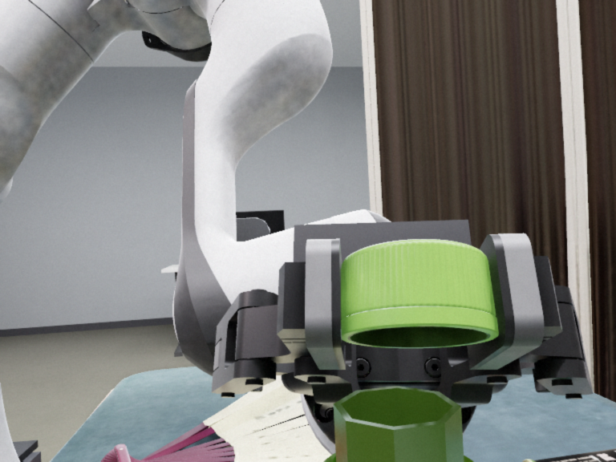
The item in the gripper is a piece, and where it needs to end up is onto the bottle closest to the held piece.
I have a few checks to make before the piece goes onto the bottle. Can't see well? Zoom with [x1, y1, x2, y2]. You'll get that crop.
[306, 140, 616, 450]
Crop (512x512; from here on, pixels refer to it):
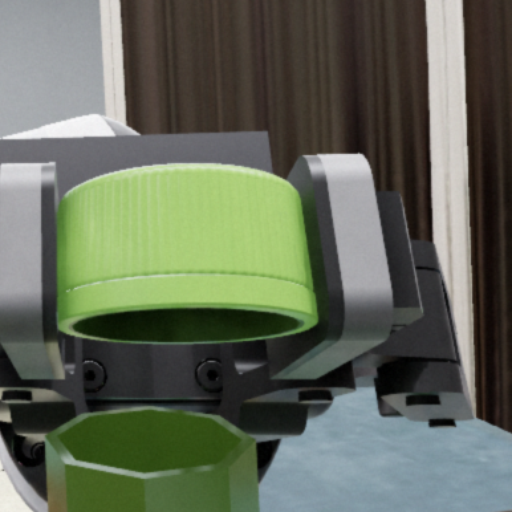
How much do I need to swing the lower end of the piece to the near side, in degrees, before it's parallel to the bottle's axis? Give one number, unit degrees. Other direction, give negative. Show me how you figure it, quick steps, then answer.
If it were straight, the piece would be seen about 78° from end-on
It's seen about 98° from end-on
Its upper end leans 98 - 78 = 20° to the far side, so its lower end points to the near side
So: -20
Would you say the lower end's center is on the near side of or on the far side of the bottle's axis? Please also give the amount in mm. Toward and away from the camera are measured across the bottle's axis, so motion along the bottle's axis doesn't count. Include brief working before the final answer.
Lower end at (183, 327), bottle at (147, 437)
Gap along the axis ≈ 13.3 mm
Pushed straight on, it lands at (188, 439)
Its miss has a component of 1.3 px to the near side
Scale that way ≈ 2.91 px/mm
Offset = 1.3 / 2.91 = 0.4 mm
So: 0.4 mm to the near side
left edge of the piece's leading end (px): (56, 329)
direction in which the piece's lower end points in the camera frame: [-0.01, 0.94, -0.35]
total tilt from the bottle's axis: 21 deg
